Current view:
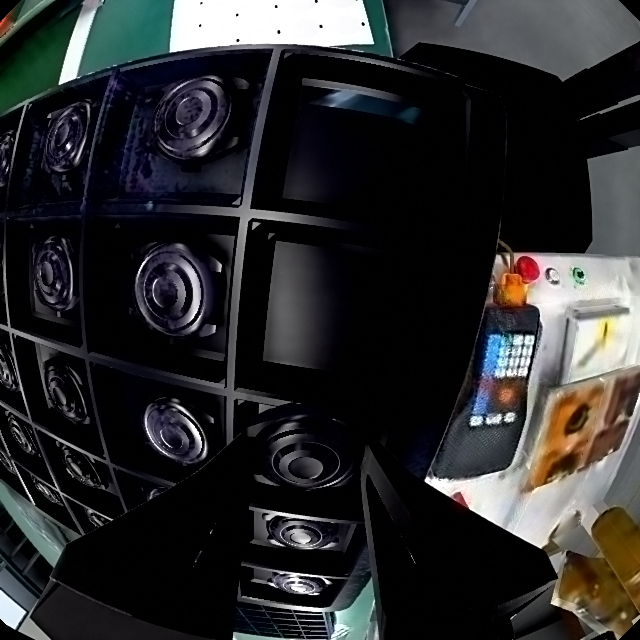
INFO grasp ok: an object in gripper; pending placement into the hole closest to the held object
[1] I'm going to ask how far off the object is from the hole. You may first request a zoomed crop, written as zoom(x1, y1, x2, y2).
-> zoom(130, 200, 490, 560)
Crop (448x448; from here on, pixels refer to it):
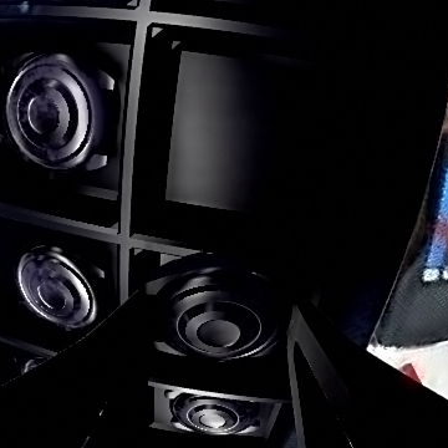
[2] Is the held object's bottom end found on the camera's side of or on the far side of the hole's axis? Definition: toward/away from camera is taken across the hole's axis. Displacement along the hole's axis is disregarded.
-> Camera's side
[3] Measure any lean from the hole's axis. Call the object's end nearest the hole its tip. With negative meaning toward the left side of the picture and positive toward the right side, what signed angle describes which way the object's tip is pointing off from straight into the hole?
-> -4°
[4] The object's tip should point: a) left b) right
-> b
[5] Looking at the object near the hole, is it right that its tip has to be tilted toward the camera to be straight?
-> No
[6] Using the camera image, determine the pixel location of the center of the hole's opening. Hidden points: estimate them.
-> (229, 339)
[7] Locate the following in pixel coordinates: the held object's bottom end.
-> (219, 300)
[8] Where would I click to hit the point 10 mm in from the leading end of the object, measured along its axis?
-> (219, 326)
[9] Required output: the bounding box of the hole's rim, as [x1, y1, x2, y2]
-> [130, 247, 354, 400]
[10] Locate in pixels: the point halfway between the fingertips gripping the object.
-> (219, 306)
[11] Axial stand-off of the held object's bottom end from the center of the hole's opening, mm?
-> 6.1 mm
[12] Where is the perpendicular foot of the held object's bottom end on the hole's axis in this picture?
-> (228, 352)
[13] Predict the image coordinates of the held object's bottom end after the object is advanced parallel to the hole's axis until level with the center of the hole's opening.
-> (221, 288)
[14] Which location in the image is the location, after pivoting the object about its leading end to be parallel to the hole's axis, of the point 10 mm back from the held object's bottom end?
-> (217, 322)
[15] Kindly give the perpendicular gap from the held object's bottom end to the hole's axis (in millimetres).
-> 21.7 mm
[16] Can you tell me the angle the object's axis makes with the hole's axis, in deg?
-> 9°
